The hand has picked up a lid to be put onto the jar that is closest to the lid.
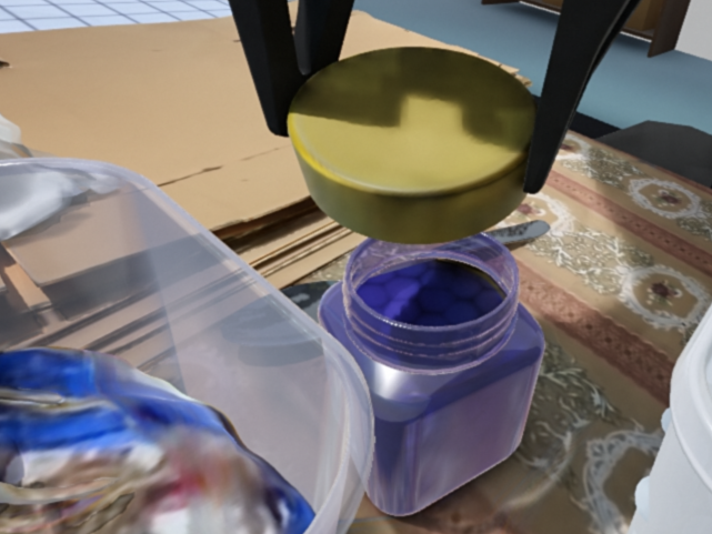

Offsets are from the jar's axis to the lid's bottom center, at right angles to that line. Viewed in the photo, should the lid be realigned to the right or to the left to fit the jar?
Right

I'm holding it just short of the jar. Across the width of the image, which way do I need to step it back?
To the right.

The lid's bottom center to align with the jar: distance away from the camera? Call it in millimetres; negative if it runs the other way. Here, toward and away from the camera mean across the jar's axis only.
0.3

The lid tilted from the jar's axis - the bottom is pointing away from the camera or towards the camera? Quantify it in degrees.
away, 14°

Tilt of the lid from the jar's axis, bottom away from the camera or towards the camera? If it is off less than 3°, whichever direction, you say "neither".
away

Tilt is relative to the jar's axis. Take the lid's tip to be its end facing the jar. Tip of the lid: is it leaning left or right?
Right.

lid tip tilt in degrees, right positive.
4

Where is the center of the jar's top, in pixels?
(435, 267)

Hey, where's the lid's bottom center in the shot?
(424, 158)

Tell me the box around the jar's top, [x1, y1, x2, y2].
[344, 219, 518, 330]

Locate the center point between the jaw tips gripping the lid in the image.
(410, 163)

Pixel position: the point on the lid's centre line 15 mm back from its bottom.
(420, 109)

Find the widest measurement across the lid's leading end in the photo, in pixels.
229 px

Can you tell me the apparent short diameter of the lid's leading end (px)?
150 px

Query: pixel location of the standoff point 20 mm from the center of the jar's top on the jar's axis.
(438, 212)

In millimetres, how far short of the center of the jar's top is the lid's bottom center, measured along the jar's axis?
36.5 mm

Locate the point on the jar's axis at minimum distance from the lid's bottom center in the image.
(440, 159)
